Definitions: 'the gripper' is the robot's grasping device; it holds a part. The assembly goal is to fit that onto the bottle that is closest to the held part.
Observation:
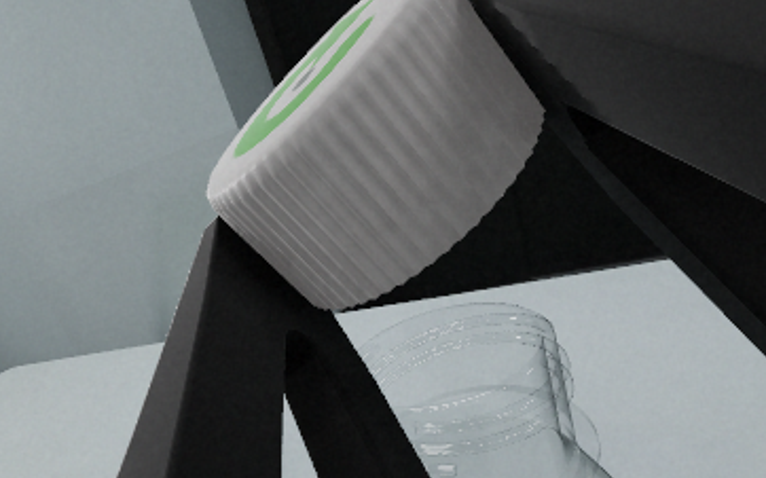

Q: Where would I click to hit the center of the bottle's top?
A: (440, 350)
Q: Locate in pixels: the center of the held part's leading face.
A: (409, 199)
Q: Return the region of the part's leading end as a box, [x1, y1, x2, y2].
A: [306, 89, 544, 310]
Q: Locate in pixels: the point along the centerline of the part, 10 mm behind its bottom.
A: (349, 131)
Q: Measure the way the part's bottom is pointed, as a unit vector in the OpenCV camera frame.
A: [0.70, 0.59, 0.40]
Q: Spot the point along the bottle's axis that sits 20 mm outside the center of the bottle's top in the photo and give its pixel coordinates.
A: (397, 203)
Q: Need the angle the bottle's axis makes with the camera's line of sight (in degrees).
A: 63
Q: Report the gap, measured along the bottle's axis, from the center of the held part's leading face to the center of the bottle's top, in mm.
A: 20.6
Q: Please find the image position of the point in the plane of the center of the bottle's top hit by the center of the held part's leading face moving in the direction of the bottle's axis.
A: (453, 357)
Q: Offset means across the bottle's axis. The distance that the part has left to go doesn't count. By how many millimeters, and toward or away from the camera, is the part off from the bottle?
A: 2.8 mm toward the camera.
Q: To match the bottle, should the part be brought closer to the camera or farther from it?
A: Farther
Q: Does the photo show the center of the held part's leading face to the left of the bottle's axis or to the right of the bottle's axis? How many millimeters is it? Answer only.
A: 1.3 mm right
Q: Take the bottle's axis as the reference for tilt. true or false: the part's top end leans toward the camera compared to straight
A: true
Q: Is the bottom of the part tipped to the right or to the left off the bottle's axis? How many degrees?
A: 23 deg right
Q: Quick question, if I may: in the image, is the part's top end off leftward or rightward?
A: It is off 23° leftward.
